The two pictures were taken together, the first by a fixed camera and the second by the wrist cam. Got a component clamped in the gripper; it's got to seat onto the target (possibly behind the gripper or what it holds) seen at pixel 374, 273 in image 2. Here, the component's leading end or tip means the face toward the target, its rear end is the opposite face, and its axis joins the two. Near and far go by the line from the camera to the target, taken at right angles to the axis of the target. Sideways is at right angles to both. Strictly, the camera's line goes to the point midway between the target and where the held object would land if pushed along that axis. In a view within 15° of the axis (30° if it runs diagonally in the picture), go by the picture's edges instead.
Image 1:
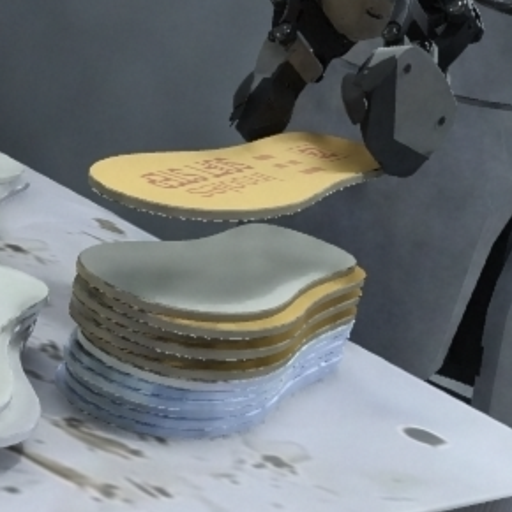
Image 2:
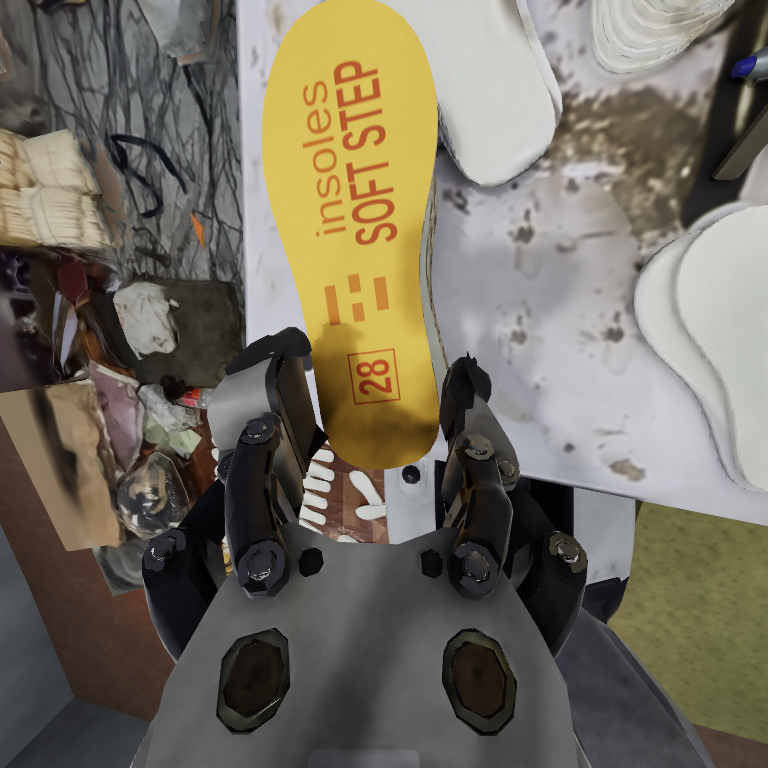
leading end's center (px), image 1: (266, 179)
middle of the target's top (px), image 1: (242, 265)
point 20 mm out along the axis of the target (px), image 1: (255, 221)
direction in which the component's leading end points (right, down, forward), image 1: [-0.20, 0.93, 0.30]
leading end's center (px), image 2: (353, 260)
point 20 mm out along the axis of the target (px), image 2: (364, 268)
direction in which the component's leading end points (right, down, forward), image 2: [0.14, -0.14, 0.98]
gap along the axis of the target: 39 mm
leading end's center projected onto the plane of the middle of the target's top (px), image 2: (375, 272)
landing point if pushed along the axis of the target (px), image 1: (239, 264)
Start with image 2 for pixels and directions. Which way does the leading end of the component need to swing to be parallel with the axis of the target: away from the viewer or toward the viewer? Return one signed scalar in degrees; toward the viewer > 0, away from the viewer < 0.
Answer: 2
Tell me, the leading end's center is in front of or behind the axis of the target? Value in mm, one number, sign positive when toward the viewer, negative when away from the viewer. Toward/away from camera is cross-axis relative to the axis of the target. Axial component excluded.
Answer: 0
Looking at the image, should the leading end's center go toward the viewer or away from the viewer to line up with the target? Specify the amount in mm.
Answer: 0 mm
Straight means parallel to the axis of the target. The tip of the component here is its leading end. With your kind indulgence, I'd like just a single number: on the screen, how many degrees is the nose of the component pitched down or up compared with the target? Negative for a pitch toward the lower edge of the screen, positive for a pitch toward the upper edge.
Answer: -7°
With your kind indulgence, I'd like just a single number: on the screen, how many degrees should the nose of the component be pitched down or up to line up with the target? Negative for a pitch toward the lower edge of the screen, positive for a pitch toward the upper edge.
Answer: +7°
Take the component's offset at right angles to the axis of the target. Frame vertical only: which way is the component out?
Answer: Toward the top
